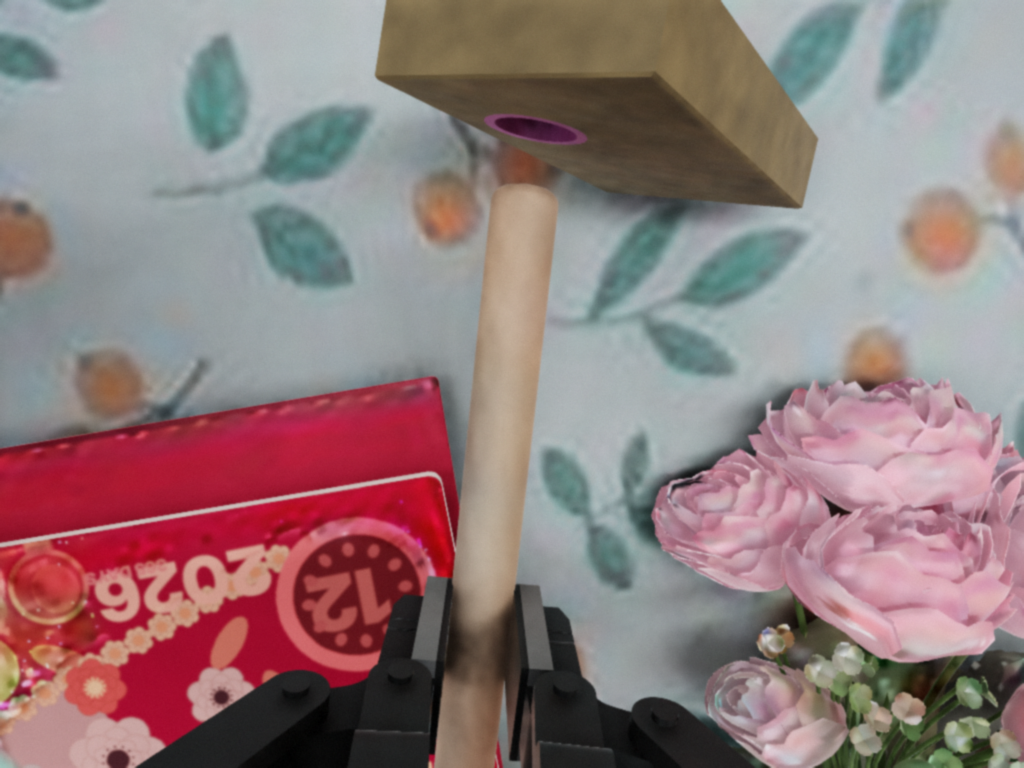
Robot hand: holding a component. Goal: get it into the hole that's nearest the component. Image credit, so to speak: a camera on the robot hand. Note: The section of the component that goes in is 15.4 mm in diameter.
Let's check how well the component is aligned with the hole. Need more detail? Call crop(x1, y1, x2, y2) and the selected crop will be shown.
crop(340, 40, 710, 410)
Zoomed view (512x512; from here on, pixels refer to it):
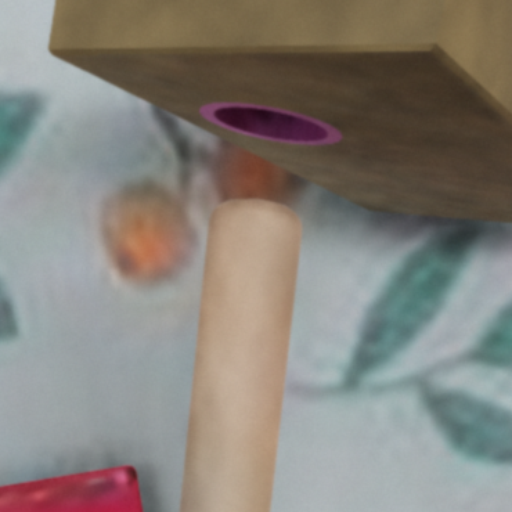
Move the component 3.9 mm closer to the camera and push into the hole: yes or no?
No. That move goes the wrong way. Swing the component's tail end 4° left, pivoting on its leading end. Shift the component 3.9 mm farther from the camera. Then guide it straight in.
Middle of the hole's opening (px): (270, 124)
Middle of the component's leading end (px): (258, 198)
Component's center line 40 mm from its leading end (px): (232, 441)
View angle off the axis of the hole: 78°
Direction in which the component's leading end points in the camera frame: [0.11, -0.98, -0.14]
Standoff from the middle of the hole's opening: 12.6 mm
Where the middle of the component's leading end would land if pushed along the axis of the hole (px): (272, 119)
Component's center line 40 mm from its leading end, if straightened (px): (214, 438)
